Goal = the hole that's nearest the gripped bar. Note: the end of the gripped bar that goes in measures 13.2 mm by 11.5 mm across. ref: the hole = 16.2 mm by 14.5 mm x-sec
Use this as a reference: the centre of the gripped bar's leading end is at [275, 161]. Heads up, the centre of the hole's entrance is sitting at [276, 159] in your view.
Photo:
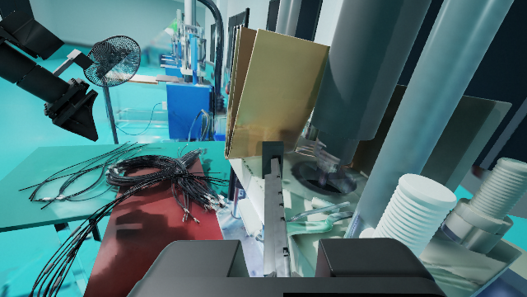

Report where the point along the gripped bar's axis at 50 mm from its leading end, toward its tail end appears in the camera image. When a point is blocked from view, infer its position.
[276, 179]
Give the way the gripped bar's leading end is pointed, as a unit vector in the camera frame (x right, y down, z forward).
[0.01, -0.42, 0.91]
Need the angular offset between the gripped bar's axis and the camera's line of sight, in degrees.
29 degrees
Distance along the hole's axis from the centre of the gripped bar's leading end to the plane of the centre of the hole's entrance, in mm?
Hard to tell from this far: probably 0 to 22 mm. A closer look would settle it.
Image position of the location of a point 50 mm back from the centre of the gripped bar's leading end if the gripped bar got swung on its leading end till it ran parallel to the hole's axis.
[277, 179]
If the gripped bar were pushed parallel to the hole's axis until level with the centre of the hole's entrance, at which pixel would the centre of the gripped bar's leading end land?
[274, 158]
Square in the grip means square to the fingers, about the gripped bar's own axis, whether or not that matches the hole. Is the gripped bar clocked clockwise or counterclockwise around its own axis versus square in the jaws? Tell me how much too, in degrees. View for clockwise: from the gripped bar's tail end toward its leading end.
Unclear from this view: probably between 3 degrees counterclockwise and 37 degrees counterclockwise. I'd look again from closer, or from another side.
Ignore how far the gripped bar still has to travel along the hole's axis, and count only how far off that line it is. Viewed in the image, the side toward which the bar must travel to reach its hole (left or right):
Right
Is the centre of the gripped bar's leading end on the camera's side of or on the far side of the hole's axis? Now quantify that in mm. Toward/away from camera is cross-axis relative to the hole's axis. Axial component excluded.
camera's side, 3 mm
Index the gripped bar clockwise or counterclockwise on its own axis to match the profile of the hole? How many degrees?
Can't tell exactly from this view: probably between 24 degrees clockwise and 10 degrees counterclockwise. A closer look or another angle would help.
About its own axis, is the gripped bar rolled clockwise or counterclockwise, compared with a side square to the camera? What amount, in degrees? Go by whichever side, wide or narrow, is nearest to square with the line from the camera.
Unclear from this view: somewhere between 13 degrees clockwise and 21 degrees counterclockwise. A closer look or another angle would help.
